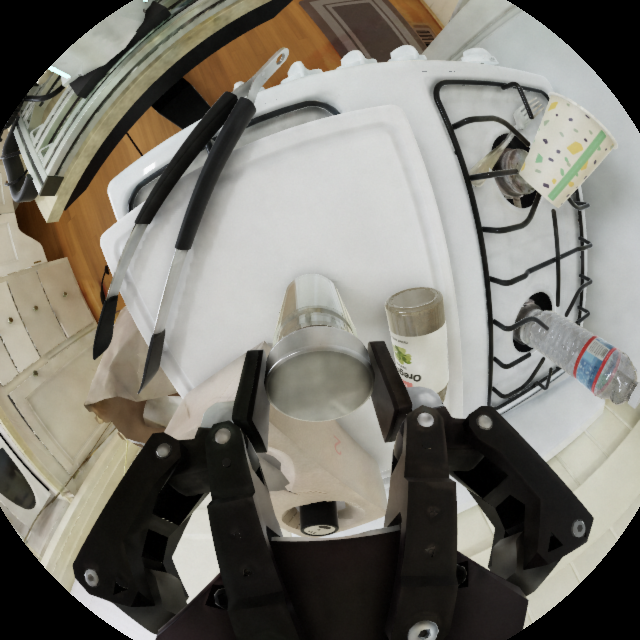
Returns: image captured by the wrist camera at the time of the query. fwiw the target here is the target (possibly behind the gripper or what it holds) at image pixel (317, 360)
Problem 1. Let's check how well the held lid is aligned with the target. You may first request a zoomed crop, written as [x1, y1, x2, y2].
[260, 250, 420, 410]
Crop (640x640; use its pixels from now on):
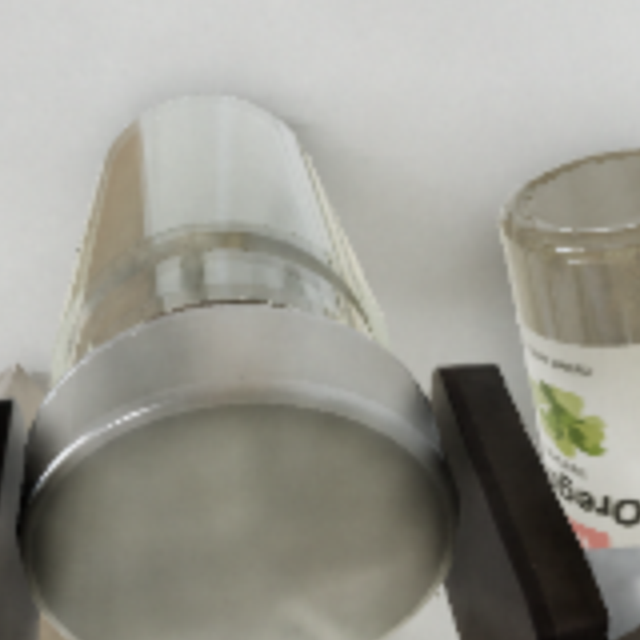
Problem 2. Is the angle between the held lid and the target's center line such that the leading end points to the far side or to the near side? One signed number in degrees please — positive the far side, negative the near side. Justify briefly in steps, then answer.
If it were straight, the held lid would be seen about 33° from end-on
It's seen about 44° from end-on
Its rear end leans 44 - 33 = 11° to the far side, so its leading end points to the near side
=> -11
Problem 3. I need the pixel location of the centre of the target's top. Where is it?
[228, 442]
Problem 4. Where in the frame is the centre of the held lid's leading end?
[232, 474]
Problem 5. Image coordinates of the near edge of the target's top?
[213, 282]
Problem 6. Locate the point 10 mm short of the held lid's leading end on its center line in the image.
[239, 542]
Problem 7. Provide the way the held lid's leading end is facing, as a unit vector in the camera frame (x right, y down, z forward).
[-0.07, -0.54, 0.84]
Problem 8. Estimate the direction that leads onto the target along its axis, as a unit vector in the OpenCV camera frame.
[-0.06, -0.37, 0.93]
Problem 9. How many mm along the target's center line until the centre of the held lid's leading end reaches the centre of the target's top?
6.5 mm
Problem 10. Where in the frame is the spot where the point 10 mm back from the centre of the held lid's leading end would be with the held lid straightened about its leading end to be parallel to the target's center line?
[238, 528]
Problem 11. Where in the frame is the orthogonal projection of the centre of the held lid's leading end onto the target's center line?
[231, 473]
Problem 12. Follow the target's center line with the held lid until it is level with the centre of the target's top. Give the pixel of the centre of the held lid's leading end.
[229, 443]
